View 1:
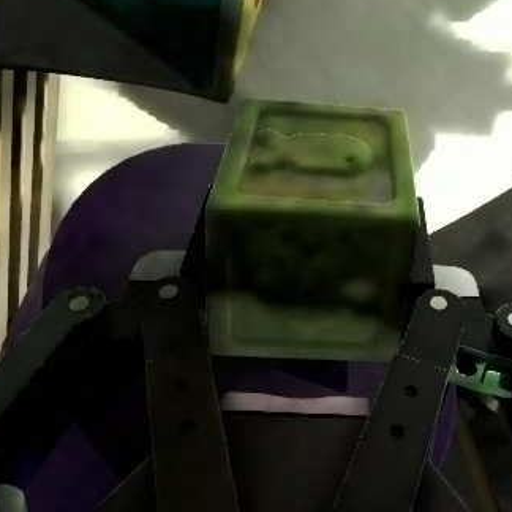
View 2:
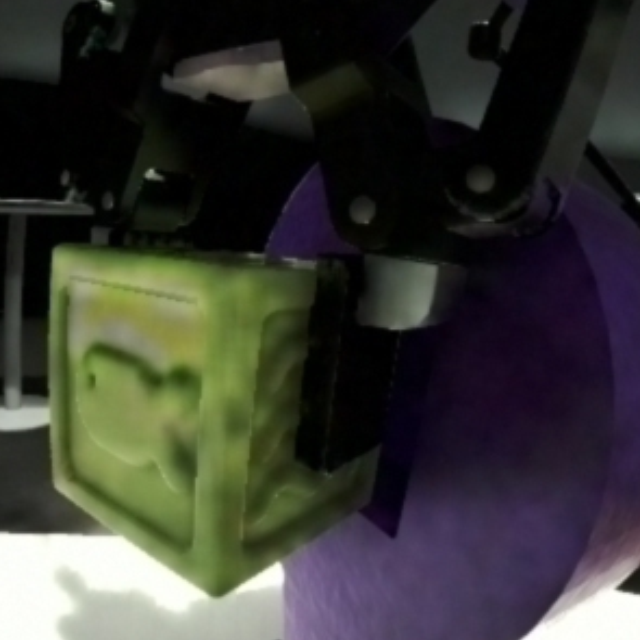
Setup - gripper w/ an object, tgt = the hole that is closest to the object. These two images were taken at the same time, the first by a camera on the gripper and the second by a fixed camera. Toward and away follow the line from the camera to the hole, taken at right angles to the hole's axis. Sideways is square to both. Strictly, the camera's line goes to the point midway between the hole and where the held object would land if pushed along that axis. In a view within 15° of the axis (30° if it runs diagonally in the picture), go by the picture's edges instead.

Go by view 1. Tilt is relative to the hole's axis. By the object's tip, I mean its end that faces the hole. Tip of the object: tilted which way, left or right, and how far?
23° to the right

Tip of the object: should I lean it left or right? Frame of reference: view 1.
Left.

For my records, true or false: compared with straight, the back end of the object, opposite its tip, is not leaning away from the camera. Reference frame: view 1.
True

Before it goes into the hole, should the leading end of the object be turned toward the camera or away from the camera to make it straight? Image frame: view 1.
toward

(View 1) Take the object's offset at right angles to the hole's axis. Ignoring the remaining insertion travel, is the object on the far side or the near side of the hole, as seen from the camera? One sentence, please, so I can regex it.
It is on the near side.

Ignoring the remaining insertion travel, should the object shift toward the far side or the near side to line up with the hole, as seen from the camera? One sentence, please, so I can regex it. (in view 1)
It should shift toward the far side.

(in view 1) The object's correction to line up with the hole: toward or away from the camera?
Away

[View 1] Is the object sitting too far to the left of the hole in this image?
No

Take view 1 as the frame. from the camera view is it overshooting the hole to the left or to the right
to the right

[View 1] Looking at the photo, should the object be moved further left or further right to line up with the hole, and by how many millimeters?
Further left, 6.6 mm
